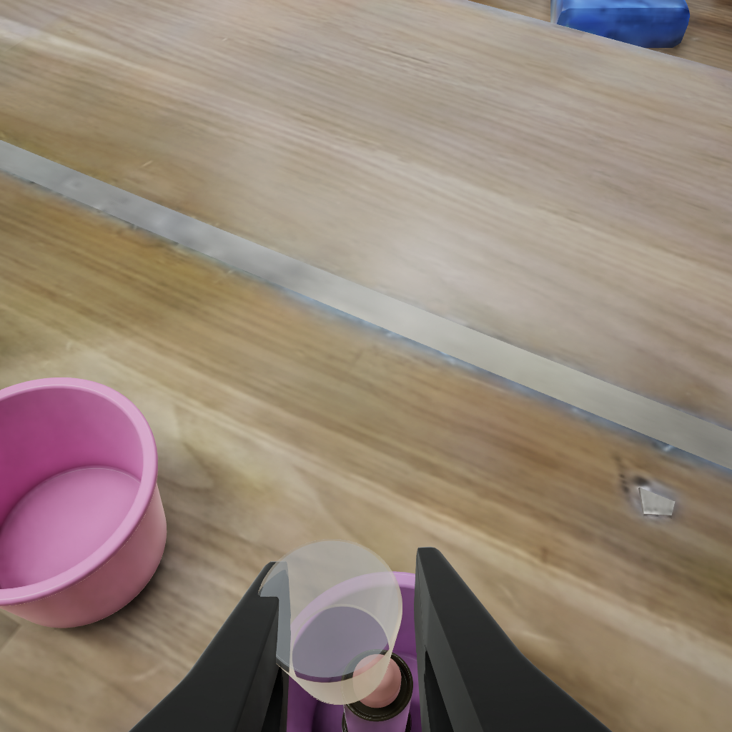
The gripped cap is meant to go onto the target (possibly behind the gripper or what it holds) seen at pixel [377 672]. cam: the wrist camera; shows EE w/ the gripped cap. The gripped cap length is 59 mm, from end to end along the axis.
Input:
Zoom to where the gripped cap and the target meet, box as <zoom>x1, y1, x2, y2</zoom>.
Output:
<zoom>250, 552, 430, 732</zoom>
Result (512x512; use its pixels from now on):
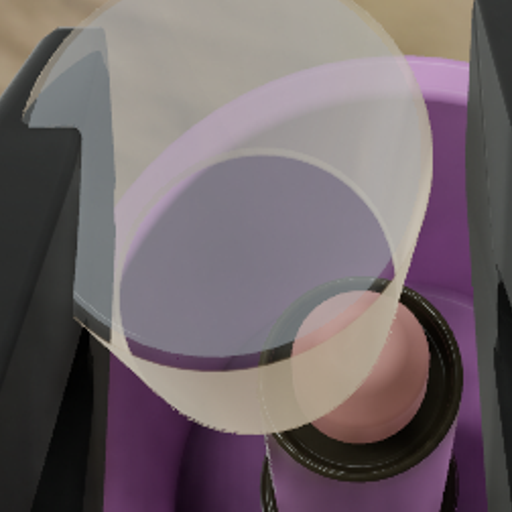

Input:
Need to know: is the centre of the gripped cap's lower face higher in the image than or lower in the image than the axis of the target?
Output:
Higher

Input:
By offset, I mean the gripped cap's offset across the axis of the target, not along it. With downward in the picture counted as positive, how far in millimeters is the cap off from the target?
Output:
-2.4 mm

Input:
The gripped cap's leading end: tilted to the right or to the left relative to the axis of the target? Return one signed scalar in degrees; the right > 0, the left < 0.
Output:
-0.7

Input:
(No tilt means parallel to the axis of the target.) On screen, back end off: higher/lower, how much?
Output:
Lower, 8.6°

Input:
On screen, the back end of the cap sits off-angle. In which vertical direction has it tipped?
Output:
Down

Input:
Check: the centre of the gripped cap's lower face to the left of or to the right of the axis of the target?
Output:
Left

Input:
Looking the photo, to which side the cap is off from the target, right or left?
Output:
Left
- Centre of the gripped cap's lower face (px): (257, 290)
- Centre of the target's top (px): (360, 343)
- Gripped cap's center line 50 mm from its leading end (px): (243, 180)
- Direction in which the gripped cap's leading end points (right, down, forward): [-0.02, 0.47, 0.88]

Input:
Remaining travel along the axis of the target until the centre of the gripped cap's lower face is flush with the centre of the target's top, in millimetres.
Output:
Hard to tell when looking along the axis: about 0 to 8 mm. A look from the side would help.
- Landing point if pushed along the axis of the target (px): (259, 310)
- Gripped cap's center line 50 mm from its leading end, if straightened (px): (235, 35)
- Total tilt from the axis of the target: 8.6°
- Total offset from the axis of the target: 7.9 mm
